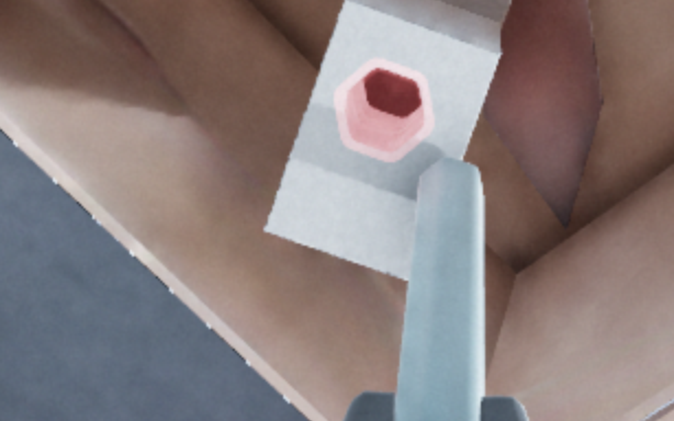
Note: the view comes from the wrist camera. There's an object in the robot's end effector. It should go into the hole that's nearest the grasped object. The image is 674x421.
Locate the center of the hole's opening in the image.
(384, 110)

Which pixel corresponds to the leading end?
(451, 186)

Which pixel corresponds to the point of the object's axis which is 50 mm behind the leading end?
(443, 340)

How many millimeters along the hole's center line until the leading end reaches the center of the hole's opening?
Can't tell exactly from nearly end-on: probably 0 to 19 mm. A side view would help.

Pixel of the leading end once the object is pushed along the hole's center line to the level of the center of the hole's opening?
(451, 183)

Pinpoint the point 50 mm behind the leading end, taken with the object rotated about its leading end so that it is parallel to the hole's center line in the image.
(439, 273)

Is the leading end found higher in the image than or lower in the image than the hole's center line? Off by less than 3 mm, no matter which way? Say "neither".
Lower

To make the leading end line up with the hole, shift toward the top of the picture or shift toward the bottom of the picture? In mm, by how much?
Up, 9.9 mm

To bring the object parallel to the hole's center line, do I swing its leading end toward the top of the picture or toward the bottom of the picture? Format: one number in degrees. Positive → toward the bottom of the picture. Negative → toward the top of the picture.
8.3

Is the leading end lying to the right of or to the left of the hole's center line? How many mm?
Right, 8.8 mm

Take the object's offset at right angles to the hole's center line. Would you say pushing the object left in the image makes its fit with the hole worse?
No
